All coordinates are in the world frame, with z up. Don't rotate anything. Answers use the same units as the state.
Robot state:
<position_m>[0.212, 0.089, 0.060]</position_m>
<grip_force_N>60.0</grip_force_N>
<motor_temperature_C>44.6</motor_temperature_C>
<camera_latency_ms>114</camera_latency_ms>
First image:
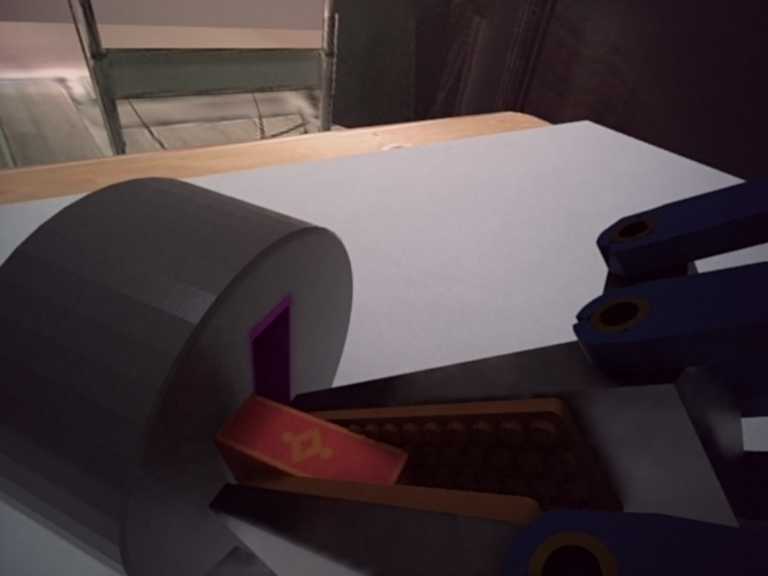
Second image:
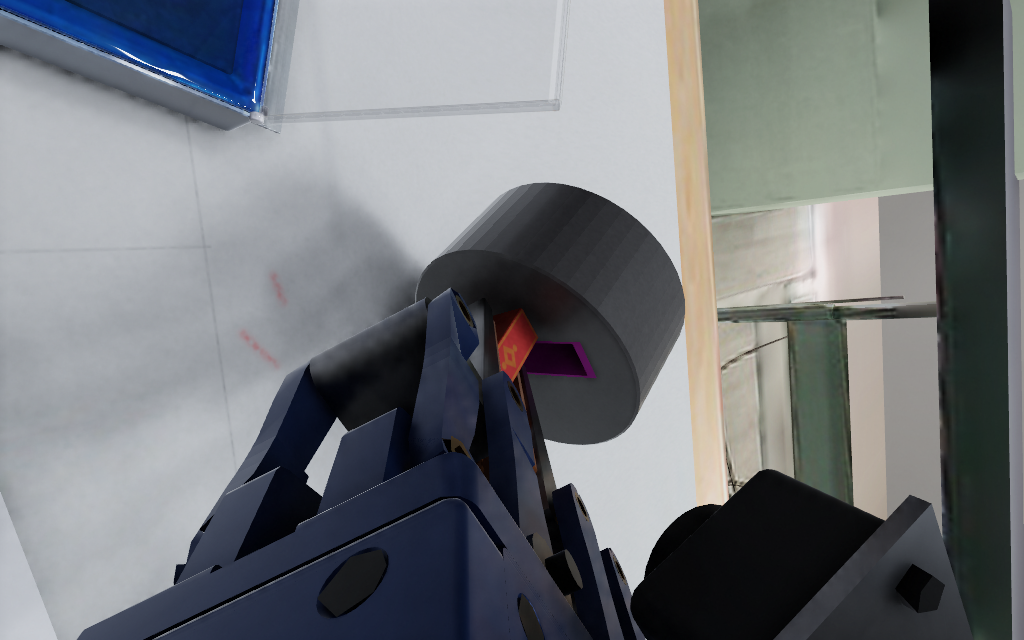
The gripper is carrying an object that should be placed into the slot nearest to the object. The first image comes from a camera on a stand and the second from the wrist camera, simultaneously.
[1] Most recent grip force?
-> 60.0 N
